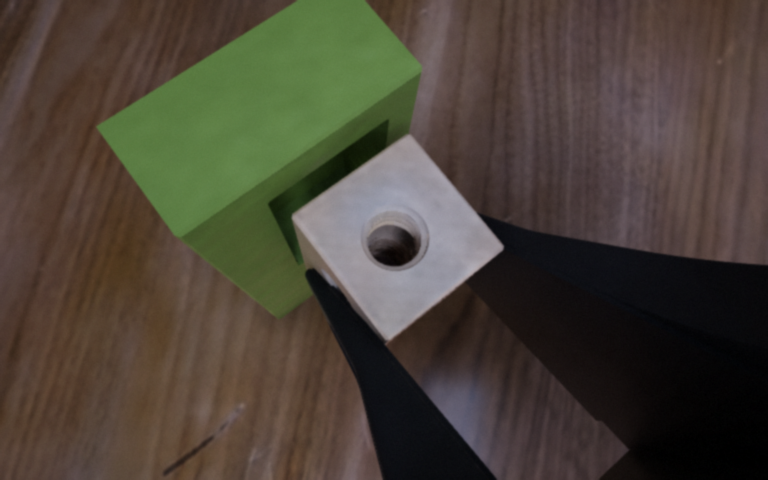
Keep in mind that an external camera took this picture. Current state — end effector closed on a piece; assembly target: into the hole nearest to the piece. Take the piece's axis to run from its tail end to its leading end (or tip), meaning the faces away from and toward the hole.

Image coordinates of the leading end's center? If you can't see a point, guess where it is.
[348, 216]
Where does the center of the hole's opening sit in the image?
[335, 205]
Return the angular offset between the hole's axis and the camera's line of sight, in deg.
75°
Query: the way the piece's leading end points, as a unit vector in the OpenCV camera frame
[-0.62, -0.77, 0.15]
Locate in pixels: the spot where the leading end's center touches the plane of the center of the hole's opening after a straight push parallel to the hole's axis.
[334, 199]
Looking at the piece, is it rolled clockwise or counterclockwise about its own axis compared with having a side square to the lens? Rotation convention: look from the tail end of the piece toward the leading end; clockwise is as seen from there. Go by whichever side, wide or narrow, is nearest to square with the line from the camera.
clockwise
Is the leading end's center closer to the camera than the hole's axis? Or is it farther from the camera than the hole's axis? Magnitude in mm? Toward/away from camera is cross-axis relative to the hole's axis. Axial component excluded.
closer, 5.5 mm
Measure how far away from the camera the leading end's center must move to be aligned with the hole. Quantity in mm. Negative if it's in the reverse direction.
5.5
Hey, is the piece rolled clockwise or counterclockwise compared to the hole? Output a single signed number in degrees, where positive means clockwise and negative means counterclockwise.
2
